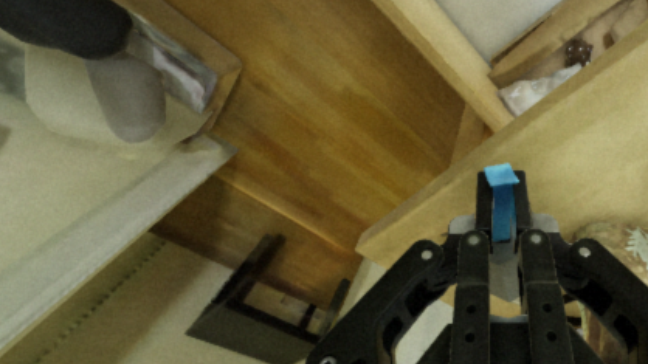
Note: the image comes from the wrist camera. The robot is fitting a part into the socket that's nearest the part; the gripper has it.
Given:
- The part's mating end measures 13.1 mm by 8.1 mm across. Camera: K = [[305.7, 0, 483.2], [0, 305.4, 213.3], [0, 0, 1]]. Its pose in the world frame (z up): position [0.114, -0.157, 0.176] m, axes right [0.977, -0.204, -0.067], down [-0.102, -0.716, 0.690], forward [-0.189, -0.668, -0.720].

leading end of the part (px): [497, 235]
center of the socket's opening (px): [499, 238]
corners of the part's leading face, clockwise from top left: [486, 232], [506, 228], [509, 239], [489, 243]
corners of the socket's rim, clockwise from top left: [489, 234], [510, 232], [510, 242], [488, 244]
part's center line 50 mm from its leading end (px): [498, 179]
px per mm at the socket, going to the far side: 1.2
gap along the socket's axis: 3.2 mm
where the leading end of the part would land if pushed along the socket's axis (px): [498, 239]
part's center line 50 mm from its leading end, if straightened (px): [481, 171]
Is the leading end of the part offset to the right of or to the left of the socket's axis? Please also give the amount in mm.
left, 0.8 mm
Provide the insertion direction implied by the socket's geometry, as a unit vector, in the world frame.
[0.00, -1.00, 0.00]
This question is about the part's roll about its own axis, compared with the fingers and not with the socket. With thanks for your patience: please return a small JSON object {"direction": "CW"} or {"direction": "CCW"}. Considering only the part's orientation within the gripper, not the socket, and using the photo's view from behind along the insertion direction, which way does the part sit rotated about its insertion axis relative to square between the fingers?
{"direction": "CCW"}
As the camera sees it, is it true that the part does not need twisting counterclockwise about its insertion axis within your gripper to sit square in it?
Yes
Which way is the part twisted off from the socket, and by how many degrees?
Counterclockwise, 14.2°
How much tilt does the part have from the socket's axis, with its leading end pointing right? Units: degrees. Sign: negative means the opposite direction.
-8.4
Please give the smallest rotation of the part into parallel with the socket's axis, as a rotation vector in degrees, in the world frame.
[-8, 0, 10]
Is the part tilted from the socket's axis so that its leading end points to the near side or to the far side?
far side
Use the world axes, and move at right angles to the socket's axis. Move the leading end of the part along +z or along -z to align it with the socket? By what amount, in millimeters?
-z, 0.6 mm
